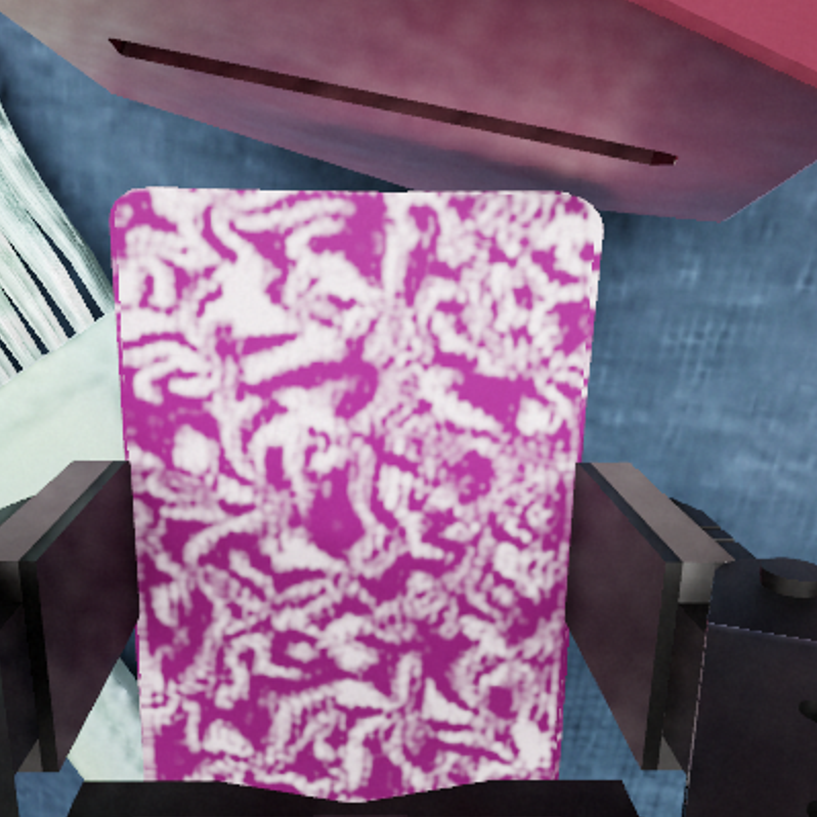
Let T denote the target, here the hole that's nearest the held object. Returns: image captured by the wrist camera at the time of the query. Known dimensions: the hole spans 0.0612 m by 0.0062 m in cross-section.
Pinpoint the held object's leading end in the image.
(355, 188)
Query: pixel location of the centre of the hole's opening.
(383, 102)
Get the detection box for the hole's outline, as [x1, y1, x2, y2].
[108, 38, 678, 165]
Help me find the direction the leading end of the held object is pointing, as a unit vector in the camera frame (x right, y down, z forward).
[0.01, -0.96, -0.27]
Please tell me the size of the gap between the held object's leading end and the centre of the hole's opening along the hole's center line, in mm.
7.2 mm
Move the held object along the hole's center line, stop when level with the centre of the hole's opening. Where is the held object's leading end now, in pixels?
(369, 127)
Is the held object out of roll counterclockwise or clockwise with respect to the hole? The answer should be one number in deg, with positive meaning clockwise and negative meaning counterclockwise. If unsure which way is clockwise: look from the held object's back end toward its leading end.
9
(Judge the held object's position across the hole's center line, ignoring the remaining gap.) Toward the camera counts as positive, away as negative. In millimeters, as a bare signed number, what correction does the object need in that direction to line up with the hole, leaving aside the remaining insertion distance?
12.7
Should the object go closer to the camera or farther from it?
Closer
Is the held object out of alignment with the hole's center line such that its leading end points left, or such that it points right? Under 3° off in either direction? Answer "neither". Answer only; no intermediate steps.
Left
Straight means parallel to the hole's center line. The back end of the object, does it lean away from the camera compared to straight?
Yes
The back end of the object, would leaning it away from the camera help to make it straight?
No
